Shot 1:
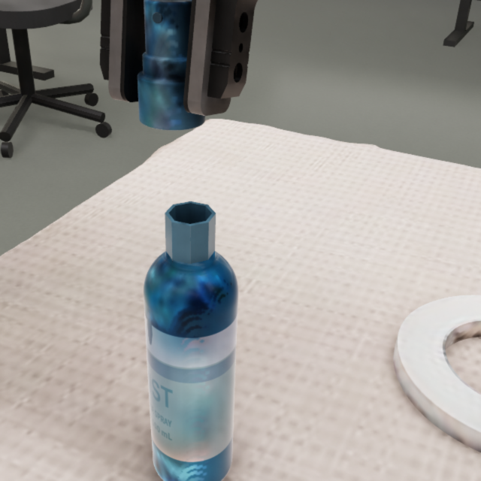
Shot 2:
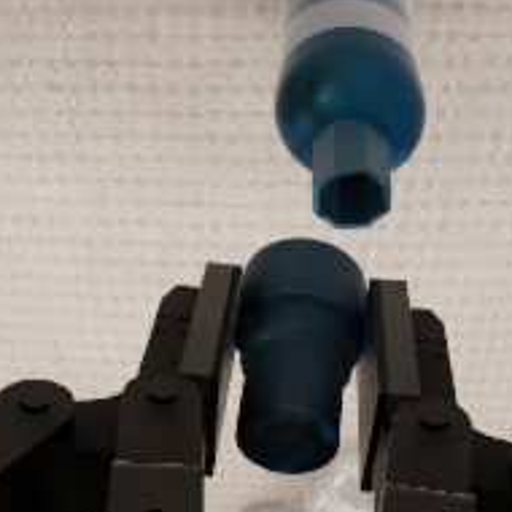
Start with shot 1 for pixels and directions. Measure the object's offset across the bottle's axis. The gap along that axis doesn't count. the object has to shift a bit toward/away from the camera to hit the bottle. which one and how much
toward, 9.4 mm
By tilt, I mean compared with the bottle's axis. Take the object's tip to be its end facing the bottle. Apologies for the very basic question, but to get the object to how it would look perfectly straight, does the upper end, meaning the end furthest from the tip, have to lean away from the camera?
No
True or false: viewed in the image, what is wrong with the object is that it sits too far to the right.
False
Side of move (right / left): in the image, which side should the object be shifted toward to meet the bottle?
Right
